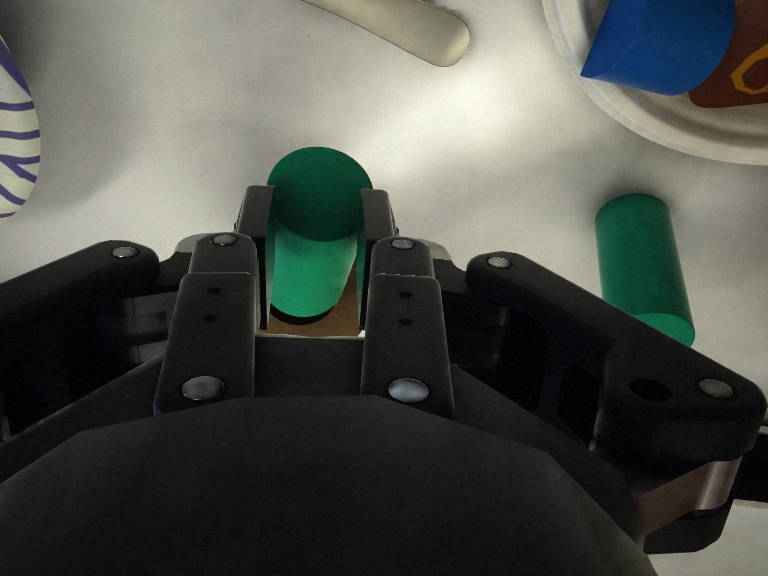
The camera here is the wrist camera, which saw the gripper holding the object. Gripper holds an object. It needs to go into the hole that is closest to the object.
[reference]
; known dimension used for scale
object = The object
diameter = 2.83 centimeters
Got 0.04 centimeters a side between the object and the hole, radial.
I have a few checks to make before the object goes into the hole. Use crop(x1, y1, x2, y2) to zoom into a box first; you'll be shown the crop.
crop(220, 160, 410, 350)
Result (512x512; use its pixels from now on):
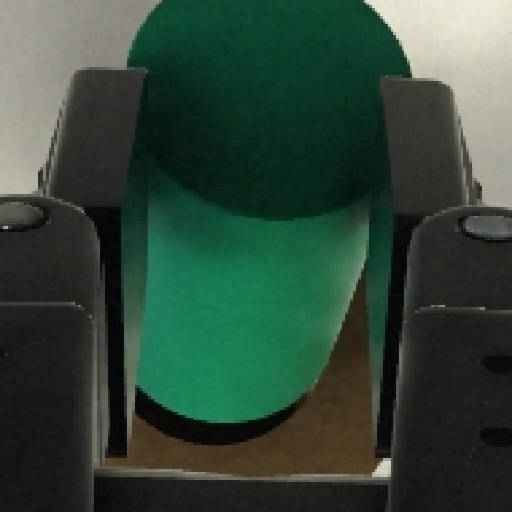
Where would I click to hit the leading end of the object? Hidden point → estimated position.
[223, 316]
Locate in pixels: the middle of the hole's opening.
[215, 332]
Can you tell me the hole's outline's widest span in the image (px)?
229
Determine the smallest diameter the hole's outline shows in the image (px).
222
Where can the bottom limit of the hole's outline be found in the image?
[213, 445]
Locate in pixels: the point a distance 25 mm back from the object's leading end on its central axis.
[241, 232]
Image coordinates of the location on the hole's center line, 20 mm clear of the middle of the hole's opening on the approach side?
[225, 305]
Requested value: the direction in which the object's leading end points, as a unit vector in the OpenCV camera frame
[-0.18, 0.36, 0.91]
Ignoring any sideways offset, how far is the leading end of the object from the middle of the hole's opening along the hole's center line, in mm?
Hard to tell when looking along the axis: about 6 to 32 mm. A look from the side would settle it.
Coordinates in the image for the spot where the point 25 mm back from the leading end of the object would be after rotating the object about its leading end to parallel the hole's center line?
[237, 278]
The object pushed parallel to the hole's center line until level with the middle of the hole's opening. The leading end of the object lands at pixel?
[217, 329]
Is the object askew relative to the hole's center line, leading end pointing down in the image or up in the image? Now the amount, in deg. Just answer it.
12° down
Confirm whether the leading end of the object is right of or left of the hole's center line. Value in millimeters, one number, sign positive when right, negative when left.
0
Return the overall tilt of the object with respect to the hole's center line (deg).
13
